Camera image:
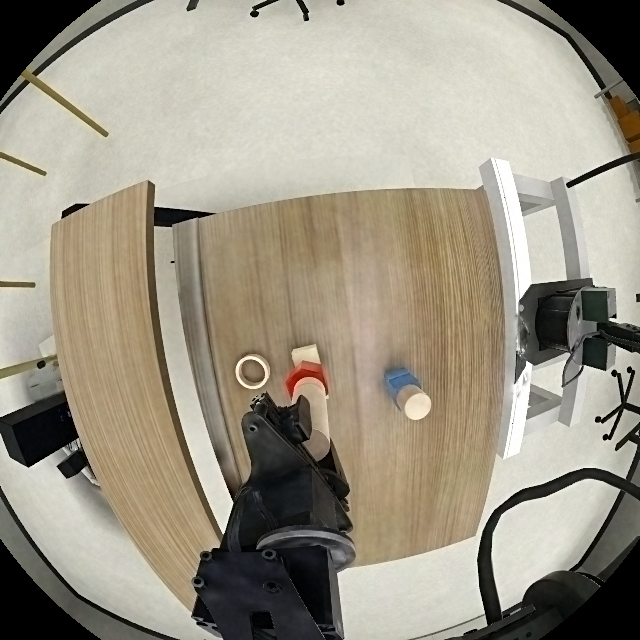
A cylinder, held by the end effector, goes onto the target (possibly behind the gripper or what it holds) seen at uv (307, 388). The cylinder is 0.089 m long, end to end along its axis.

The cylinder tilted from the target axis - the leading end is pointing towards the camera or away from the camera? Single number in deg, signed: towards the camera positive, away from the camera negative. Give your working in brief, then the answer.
If it were straight, the cylinder would be seen about 19° from end-on
It's seen about 24° from end-on
Its tail end leans 24 - 19 = 5° away from the camera, so its leading end points towards the camera
=> +5

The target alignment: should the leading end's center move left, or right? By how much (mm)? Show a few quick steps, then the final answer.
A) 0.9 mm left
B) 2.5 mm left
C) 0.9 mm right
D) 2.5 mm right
Leading end at [309, 391], target at [307, 388]
Gap along the axis ≈ 7.5 mm
Pushed straight on, it lands at [309, 388]
Its miss has a component of 2.6 px right
Scale that way ≈ 1.03 px/mm
Offset = 2.6 / 1.03 = 2.5 mm
=> B

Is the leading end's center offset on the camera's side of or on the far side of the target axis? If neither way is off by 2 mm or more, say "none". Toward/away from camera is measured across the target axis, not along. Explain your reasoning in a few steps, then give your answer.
Leading end at [309, 391], target at [307, 388]
Gap along the axis ≈ 7.5 mm
Pushed straight on, it lands at [309, 388]
Its miss has a component of 0.4 px towards the camera
Scale that way ≈ 0.97 px/mm
Offset = 0.4 / 0.97 = 0.4 mm
=> none

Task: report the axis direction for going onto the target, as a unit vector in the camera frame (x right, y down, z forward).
[-0.02, -0.07, 1.00]
